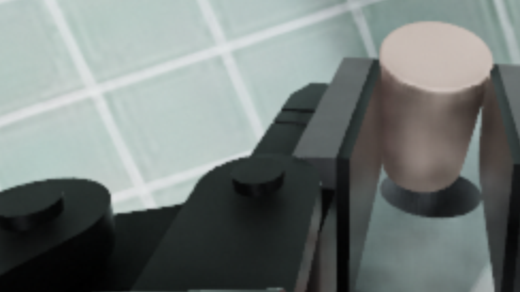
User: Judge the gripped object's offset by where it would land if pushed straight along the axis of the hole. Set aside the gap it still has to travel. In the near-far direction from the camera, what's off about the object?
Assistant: It's too near the camera.
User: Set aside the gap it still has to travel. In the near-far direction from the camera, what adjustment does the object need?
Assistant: Move it farther from the camera.
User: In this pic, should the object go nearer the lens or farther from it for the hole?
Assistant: Farther
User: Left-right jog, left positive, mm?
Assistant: -2.6 mm
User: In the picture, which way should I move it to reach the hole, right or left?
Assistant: right
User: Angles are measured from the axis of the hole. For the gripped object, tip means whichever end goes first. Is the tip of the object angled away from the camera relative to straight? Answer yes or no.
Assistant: yes
